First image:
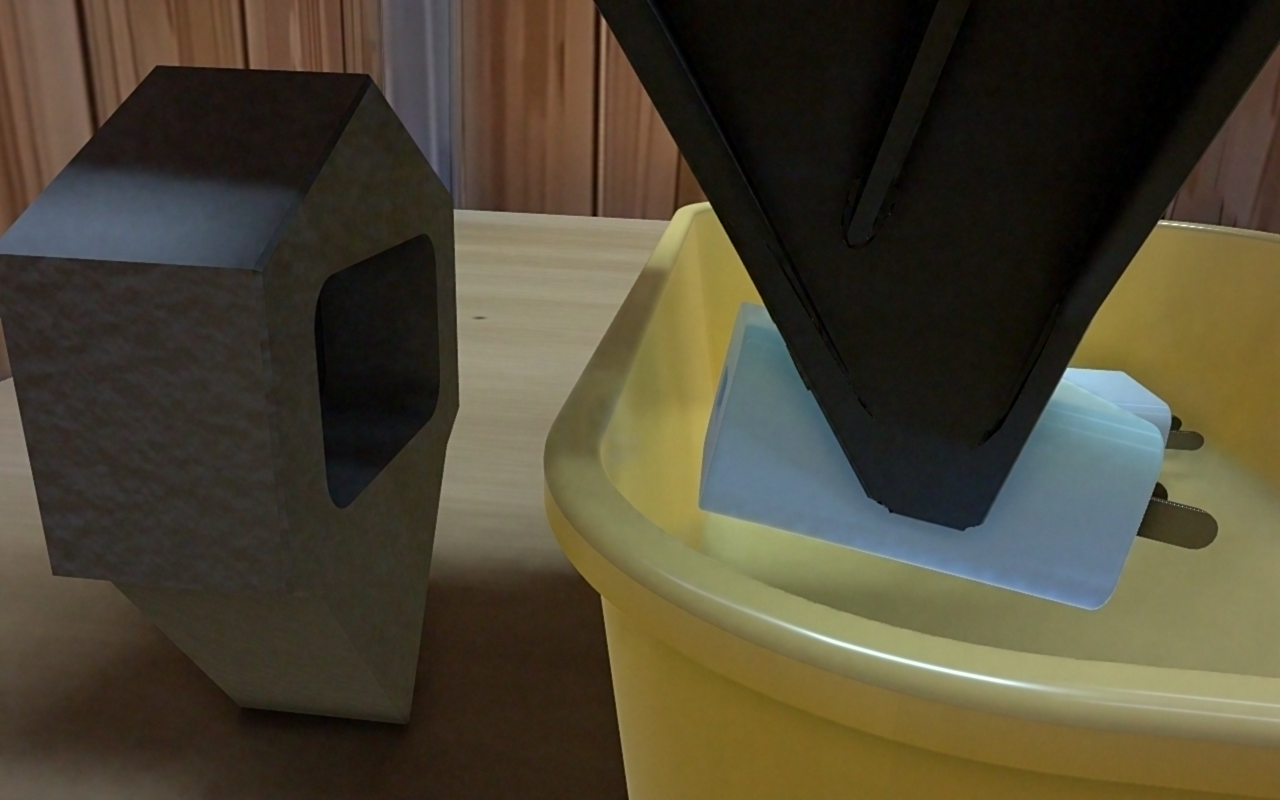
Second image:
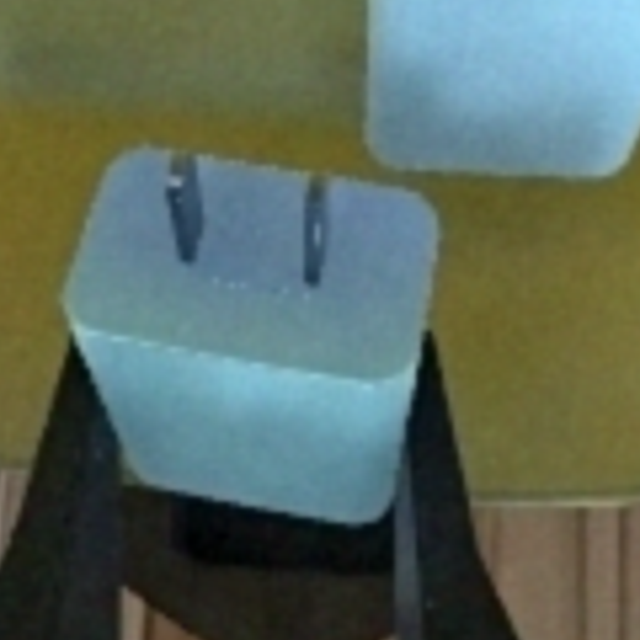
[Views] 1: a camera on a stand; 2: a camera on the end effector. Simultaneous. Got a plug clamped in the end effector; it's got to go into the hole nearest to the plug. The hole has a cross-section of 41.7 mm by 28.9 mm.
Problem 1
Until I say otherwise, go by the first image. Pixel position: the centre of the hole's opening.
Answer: (388, 358)
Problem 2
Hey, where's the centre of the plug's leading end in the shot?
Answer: (721, 394)
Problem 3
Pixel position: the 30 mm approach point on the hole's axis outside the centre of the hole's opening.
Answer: (609, 373)
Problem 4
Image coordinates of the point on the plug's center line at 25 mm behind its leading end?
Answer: (906, 441)
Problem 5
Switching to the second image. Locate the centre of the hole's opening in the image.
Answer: (292, 489)
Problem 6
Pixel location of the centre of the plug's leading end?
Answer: (269, 429)
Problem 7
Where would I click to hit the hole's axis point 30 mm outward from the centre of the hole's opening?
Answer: (282, 462)
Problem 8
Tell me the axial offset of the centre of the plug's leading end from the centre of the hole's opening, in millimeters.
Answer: 45
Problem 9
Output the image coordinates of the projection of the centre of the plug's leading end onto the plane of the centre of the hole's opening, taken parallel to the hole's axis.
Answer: (286, 476)
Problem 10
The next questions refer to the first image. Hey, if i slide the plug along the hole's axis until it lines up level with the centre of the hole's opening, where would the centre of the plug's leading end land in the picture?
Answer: (392, 371)
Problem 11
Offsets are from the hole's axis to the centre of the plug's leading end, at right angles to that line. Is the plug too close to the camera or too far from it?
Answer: Too far
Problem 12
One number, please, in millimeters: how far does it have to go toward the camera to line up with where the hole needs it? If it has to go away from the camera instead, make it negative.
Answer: +2 mm
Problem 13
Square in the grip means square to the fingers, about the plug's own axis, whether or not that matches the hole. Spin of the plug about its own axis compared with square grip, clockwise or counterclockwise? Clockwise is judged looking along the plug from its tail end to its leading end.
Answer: Clockwise
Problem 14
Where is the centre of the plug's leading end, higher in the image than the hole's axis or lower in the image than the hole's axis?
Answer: Lower
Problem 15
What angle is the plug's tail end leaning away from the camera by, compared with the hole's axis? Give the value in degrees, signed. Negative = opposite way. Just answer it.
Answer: 2
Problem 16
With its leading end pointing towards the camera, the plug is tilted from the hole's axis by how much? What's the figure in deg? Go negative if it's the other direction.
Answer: 2
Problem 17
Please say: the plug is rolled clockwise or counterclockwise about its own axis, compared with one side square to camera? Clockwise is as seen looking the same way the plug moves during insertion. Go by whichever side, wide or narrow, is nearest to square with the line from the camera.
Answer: Counterclockwise
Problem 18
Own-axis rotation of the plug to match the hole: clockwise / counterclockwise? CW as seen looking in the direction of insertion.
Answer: Counterclockwise
